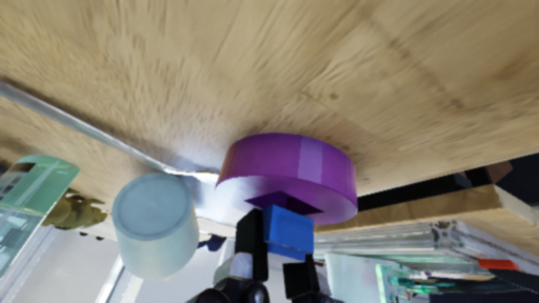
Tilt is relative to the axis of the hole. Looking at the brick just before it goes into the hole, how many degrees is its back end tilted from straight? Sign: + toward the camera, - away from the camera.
+5°
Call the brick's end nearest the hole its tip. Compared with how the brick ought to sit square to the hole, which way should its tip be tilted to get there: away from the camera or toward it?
Toward it
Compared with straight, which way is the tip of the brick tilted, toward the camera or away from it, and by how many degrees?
Away from the camera, 5°
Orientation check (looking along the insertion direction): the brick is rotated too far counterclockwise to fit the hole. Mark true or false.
True
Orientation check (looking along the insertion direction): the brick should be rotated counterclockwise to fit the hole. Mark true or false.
False
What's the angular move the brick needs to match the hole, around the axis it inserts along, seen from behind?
5 degrees clockwise
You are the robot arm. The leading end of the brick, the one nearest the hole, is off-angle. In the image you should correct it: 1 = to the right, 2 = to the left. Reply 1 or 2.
1
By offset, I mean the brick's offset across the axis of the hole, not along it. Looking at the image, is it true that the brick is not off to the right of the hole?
Yes
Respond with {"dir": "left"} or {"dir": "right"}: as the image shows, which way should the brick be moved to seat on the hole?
{"dir": "right"}
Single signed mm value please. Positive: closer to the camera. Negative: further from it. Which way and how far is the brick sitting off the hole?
-12.0
